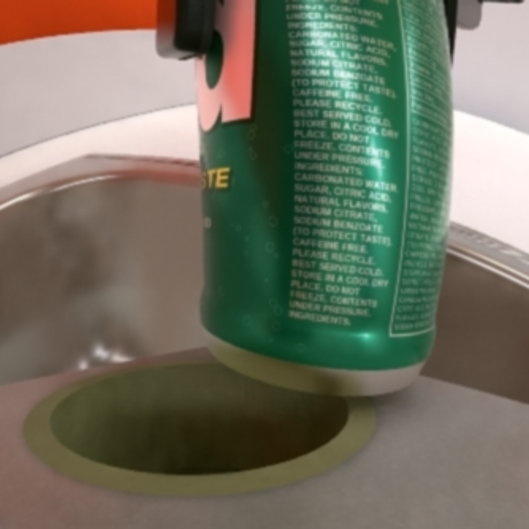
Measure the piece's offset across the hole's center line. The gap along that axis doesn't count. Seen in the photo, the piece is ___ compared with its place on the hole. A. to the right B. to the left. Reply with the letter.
A
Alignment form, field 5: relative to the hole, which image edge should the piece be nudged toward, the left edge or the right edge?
Left edge
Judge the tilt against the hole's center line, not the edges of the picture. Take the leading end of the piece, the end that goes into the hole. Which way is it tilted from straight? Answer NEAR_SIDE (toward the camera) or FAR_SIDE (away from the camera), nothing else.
FAR_SIDE
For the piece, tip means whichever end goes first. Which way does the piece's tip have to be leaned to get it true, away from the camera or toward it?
Toward
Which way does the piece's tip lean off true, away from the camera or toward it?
Away
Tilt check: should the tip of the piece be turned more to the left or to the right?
right
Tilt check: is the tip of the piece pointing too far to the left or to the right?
left
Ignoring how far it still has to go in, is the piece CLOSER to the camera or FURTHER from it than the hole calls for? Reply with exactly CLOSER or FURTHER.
FURTHER
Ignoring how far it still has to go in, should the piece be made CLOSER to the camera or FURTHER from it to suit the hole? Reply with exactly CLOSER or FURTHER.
CLOSER
